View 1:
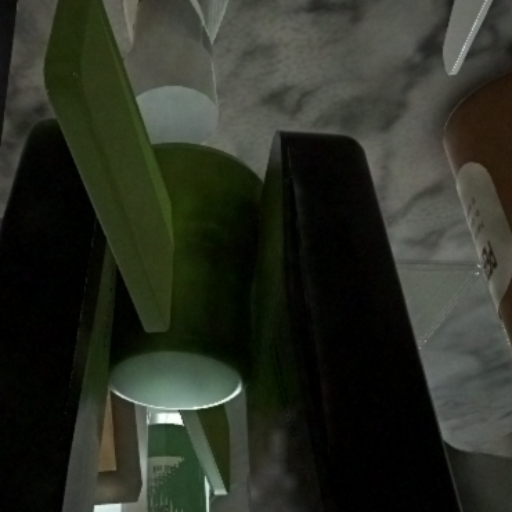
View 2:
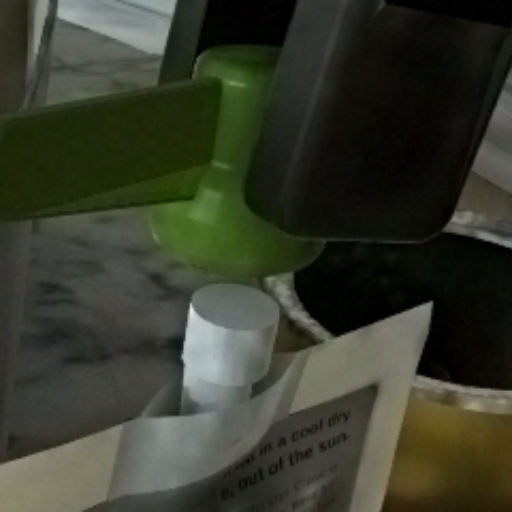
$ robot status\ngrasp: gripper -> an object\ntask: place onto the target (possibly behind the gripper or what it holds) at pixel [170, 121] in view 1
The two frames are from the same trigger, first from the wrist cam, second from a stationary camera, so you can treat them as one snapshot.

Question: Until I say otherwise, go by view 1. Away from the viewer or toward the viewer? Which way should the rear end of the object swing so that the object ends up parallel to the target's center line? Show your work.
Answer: If it were straight, the object would be seen about 52° from end-on
It's seen about 50° from end-on
Its rear end leans 52 - 50 = 2° toward the viewer, so its leading end points away from the viewer
=> away

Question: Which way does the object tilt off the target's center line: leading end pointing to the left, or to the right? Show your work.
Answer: Leading end at (178,191)
20 mm back along its center line: (170,376)
If it were straight, that would be at (187,381)
The difference has a component of 17.0 px to the left
At about 12.06 px/mm, that's 17.0 / 12.06 = 1.4 mm
Its rear end leans asin(1.4 / 20) = 4° that way, so its leading end points to the right
=> right

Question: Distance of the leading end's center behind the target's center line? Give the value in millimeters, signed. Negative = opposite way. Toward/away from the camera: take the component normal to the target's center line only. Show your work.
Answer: View 1: leading end at (178,191), target at (170,121)
View 2: leading end at (233,252), target at (235,305)
Let g be the gap along the axis, d the offset away from view 1's camera, and s the offset to the right in view 1
s ≈ 0.4 mm
In view 1 it looks 6.9 mm out along the axis: 0.73 g + 0.68 d = 6.9
In view 2 it looks 5.5 mm out along the axis: 0.86 g - 0.35 d - 0.37 s = 5.5
Solving: g = 7.4 mm, d = 2.2 mm
=> 2.2
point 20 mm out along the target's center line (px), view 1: (178,291)
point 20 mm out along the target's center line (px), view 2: (266,135)
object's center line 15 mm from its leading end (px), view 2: (255,112)
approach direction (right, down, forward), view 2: [-0.05, 0.83, 0.56]
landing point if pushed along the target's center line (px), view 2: (222,312)
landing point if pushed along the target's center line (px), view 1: (175,134)
